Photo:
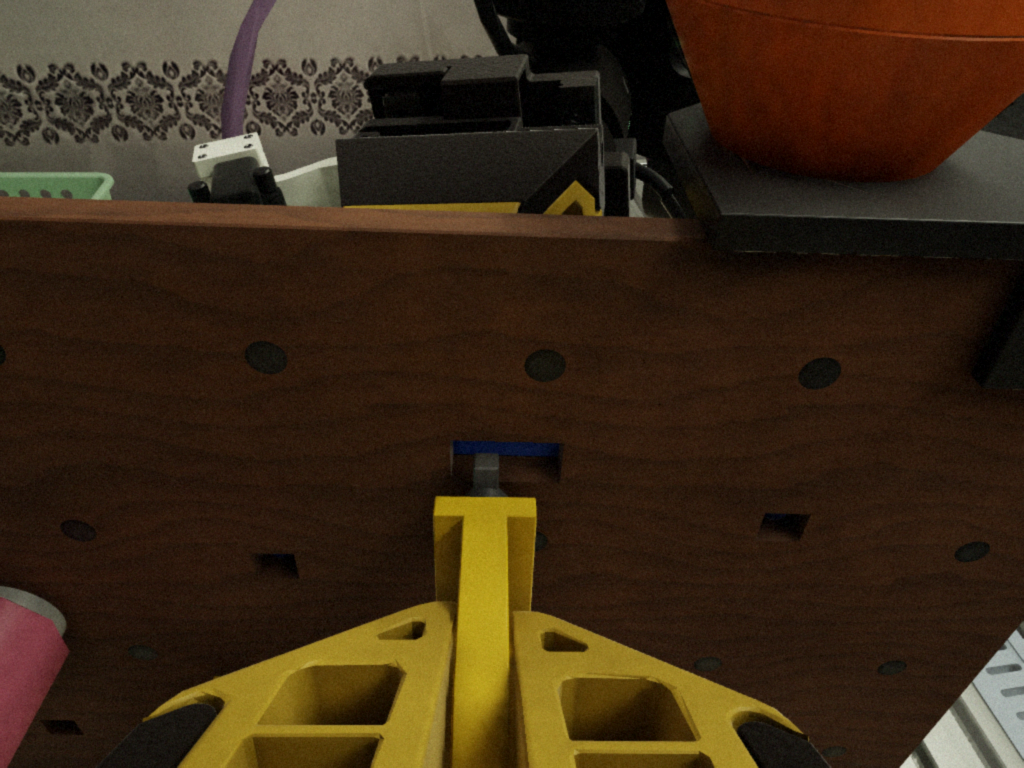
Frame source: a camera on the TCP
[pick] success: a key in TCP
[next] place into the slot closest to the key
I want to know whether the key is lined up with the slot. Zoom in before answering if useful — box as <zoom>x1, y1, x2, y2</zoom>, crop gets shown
<zoom>180, 258, 690, 768</zoom>
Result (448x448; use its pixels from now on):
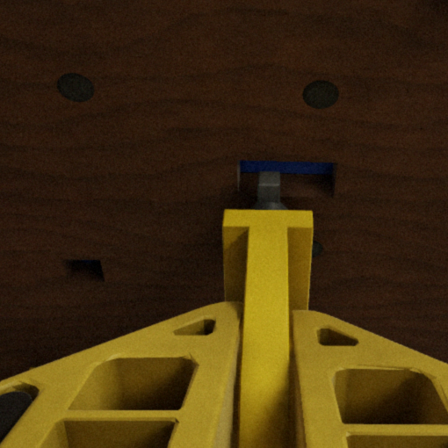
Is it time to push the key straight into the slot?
No. Swing the key's rear end 6.7° farther from the camera, pivoting on its leading end. Shift the key 3.2 mm right and 5.3 mm closer to the camera. Then guide it straight in.
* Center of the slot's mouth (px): [286, 179]
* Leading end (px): [268, 204]
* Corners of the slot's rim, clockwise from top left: [237, 160], [337, 163], [333, 196], [238, 194]
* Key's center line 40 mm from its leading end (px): [264, 400]
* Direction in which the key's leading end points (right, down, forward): [-0.02, -0.54, 0.84]
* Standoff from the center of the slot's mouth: 1.5 mm
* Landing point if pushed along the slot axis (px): [268, 198]
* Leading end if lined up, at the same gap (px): [286, 185]
